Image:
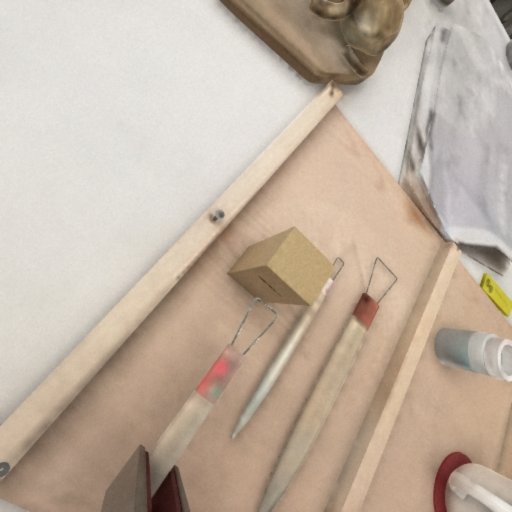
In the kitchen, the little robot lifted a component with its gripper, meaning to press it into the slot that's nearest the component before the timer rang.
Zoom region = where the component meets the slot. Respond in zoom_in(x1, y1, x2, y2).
zoom_in(140, 260, 340, 460)
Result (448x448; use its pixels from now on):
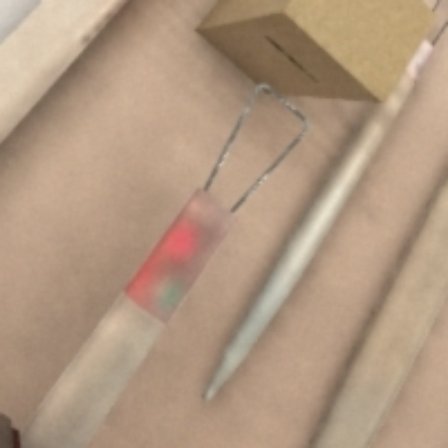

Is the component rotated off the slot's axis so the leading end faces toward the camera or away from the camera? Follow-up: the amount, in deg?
1° toward

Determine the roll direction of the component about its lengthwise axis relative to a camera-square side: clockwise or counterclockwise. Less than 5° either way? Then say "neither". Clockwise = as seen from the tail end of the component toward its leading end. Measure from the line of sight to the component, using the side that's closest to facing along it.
Clockwise

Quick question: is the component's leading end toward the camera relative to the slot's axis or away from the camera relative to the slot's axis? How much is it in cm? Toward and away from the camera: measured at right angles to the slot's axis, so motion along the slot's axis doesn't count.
Unclear from this view: probably between 1.30 cm toward and 0.20 cm toward. A closer look or another angle would help.

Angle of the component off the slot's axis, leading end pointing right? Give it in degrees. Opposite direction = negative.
0

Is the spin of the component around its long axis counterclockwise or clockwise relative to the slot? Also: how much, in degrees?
0°

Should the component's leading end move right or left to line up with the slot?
Left

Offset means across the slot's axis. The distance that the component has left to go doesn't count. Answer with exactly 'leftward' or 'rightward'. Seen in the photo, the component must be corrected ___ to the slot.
leftward

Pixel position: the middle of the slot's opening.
(292, 59)

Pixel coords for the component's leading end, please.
(287, 101)

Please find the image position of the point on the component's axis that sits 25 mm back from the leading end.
(238, 171)

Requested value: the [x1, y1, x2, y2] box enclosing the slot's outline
[263, 35, 319, 82]

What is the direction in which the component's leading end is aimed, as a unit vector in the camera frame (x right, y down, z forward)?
[0.58, -0.74, 0.34]

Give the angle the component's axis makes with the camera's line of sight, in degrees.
77

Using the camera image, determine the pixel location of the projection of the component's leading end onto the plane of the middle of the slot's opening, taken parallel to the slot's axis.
(311, 65)

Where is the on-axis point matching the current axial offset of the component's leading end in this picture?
(268, 93)

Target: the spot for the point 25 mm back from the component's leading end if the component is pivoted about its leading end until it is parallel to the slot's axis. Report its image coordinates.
(239, 172)

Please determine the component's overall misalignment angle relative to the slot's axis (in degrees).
1
